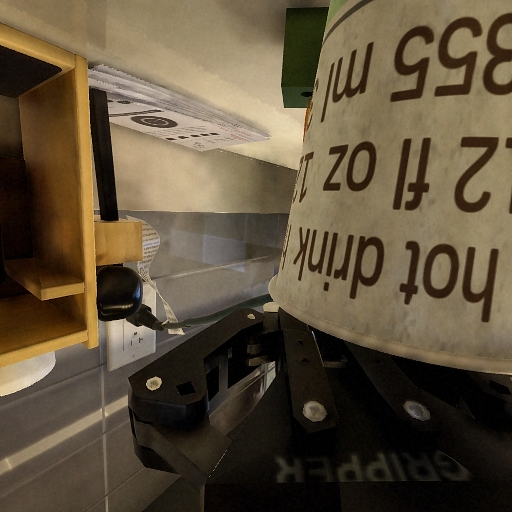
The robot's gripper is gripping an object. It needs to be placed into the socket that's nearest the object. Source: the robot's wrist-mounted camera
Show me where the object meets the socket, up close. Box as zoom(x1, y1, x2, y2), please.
zoom(260, 50, 360, 150)
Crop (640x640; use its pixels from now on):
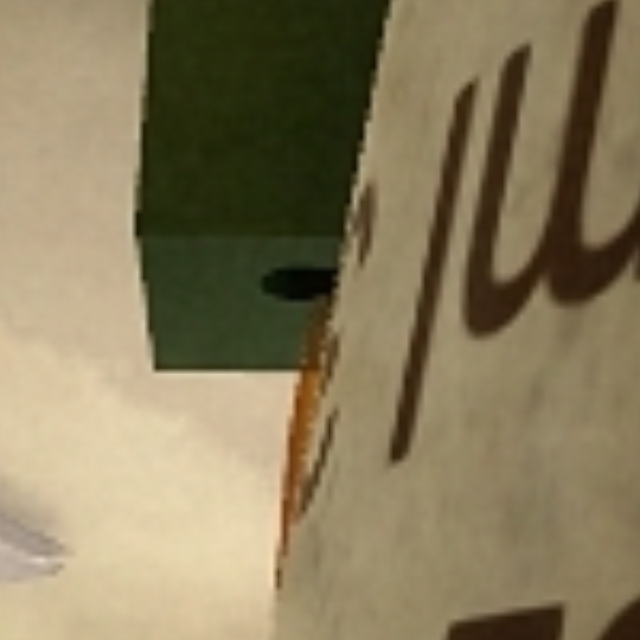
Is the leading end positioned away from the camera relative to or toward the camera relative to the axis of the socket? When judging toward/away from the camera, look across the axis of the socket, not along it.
toward
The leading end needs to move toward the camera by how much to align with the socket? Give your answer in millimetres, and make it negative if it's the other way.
-1.8
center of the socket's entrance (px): (304, 283)
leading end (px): (337, 297)
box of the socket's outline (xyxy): [259, 265, 349, 300]
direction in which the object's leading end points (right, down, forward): [0.04, -0.96, -0.29]
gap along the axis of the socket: 1.6 mm
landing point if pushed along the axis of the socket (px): (339, 274)
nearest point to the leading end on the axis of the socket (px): (302, 307)
